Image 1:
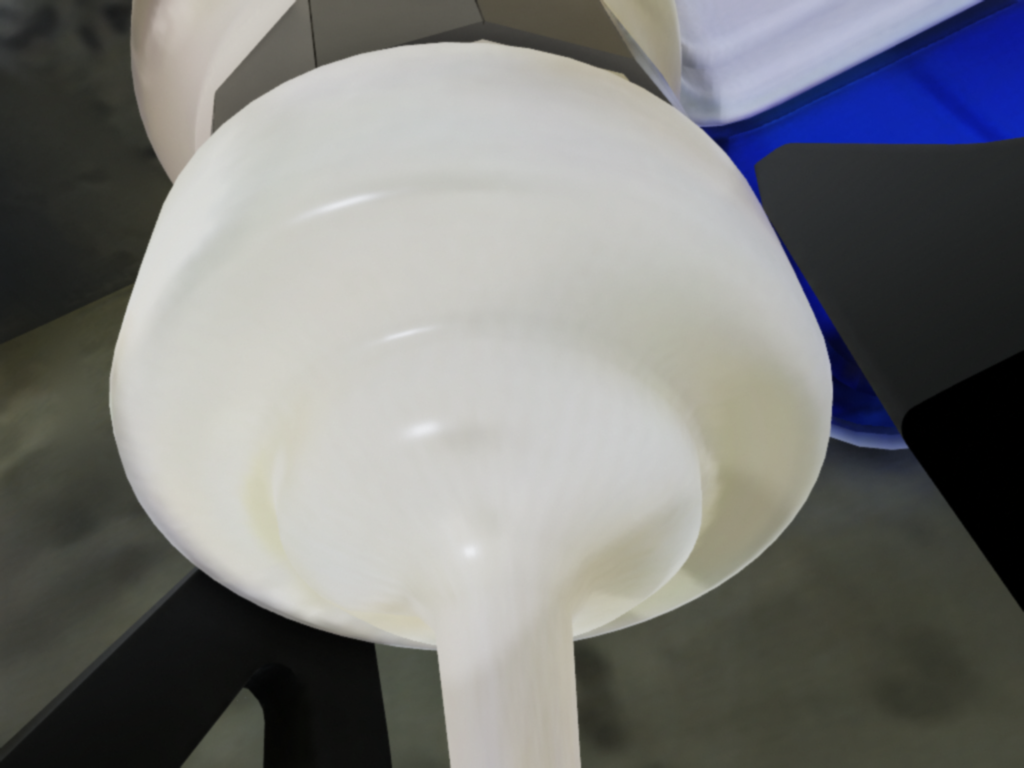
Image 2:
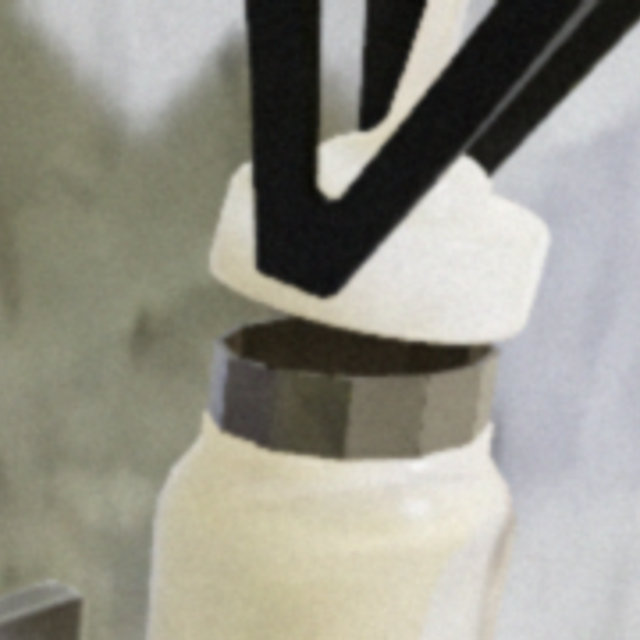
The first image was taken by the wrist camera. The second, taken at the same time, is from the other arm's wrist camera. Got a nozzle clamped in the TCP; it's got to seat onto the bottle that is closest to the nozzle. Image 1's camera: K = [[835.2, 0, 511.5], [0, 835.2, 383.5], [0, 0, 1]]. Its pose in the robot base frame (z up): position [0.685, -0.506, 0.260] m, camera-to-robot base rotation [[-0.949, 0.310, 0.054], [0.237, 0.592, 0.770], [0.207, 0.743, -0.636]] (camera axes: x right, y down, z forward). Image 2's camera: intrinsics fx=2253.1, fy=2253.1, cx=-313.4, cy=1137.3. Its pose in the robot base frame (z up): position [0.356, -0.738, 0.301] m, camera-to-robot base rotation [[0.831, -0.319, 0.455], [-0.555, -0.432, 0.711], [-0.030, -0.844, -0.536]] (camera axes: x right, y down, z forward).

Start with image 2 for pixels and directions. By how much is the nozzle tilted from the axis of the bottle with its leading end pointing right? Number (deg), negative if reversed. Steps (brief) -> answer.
Leading end at (364, 296)
30 mm back along its center line: (414, 118)
If it were straight, that would be at (386, 116)
The difference has a component of 27.6 px right
At about 6.0 px/mm, that's 27.6 / 6.0 = 4.6 mm
Its back end leans asin(4.6 / 30) = 9° that way, so its leading end points left
=> -9
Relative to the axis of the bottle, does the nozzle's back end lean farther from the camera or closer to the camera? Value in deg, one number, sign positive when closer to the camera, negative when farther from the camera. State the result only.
1
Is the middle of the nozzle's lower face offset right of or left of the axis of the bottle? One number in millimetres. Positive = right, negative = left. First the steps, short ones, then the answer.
Leading end at (364, 296), bottle at (354, 344)
Gap along the axis ≈ 8.3 mm
Pushed straight on, it lands at (358, 343)
Its miss has a component of 3.3 px right
Scale that way ≈ 5.67 px/mm
Offset = 3.3 / 5.67 = 0.6 mm
=> 0.6
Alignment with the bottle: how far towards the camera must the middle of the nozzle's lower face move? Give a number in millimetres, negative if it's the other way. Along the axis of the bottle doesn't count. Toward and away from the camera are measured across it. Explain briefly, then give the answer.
Image 2: leading end at (364, 296), bottle at (354, 344)
Image 1: leading end at (479, 337), bottle at (470, 276)
Let g be the gap along the axis, d the offset away from image 2's camera, and s the offset to the right in image 2
s ≈ 0.6 mm
In image 2 it looks 8.1 mm out along the axis: 0.97 g + 0.22 d = 8.1
In image 1 it looks -0.7 mm across the axis (right is positive): -0.7 d - 0.72 s = -0.7
Solving: g = 8.3 mm, d = 0.4 mm
=> 0.4
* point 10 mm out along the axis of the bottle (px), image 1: (490, 350)
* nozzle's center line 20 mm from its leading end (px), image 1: (495, 512)
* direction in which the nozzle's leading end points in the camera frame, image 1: [-0.09, -0.69, 0.72]
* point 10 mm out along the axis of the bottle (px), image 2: (361, 286)
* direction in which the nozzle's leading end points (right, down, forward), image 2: [-0.12, 0.81, 0.58]
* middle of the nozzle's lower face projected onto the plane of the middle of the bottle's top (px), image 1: (463, 277)
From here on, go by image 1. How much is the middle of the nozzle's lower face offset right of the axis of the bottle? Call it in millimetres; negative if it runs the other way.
-0.7
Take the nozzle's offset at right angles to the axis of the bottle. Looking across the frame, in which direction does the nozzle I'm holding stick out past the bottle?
To the left.
